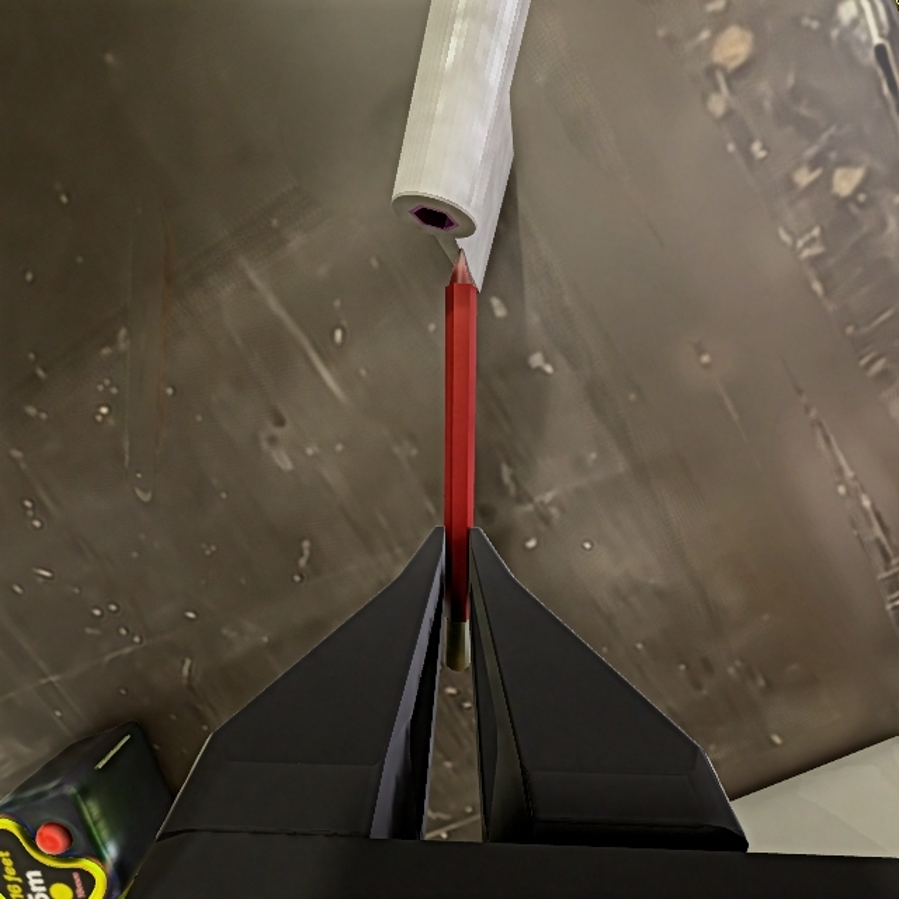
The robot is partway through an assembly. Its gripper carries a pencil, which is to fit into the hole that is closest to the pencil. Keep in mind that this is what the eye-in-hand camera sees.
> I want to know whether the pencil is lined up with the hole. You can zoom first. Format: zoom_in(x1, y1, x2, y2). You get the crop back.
zoom_in(350, 180, 540, 370)
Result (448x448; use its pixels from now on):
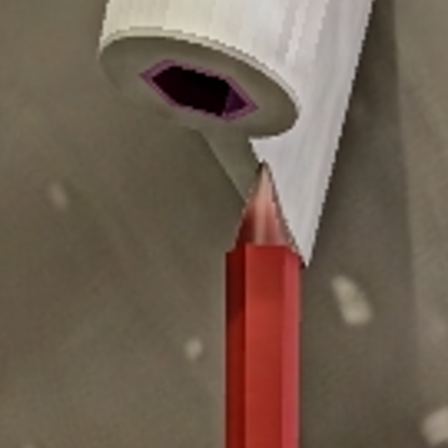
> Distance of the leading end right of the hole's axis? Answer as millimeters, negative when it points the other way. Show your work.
Leading end at (263, 160), hole at (199, 92)
Gap along the axis ≈ 2.6 mm
Pushed straight in, it lands at (269, 135)
Its miss has a component of 78.1 px right
Scale that way ≈ 9.42 px/mm
Offset = 78.1 / 9.42 = 8.3 mm
Final answer: 8.3
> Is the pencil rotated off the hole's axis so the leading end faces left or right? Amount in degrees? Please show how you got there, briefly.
Leading end at (263, 160)
20 mm back along its center line: (262, 345)
If it were straight, that would be at (221, 341)
The difference has a component of 39.7 px right
At about 8.72 px/mm, that's 39.7 / 8.72 = 4.6 mm
Its rear end leans asin(4.6 / 20) = 13° that way, so its leading end points left
Final answer: left, 13°
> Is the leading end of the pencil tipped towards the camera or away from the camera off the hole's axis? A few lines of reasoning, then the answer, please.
If it were straight, the pencil would be seen about 72° from end-on
It's seen about 70° from end-on
Its rear end leans 72 - 70 = 2° towards the camera, so its leading end points away from the camera
Final answer: away
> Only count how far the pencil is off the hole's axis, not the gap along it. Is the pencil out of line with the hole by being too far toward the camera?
No
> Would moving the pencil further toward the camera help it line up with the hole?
Yes
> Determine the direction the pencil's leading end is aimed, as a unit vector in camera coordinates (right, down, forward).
[0.01, -0.99, -0.13]
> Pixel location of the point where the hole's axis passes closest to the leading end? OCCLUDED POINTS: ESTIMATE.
(193, 118)
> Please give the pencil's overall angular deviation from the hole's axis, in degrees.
14°
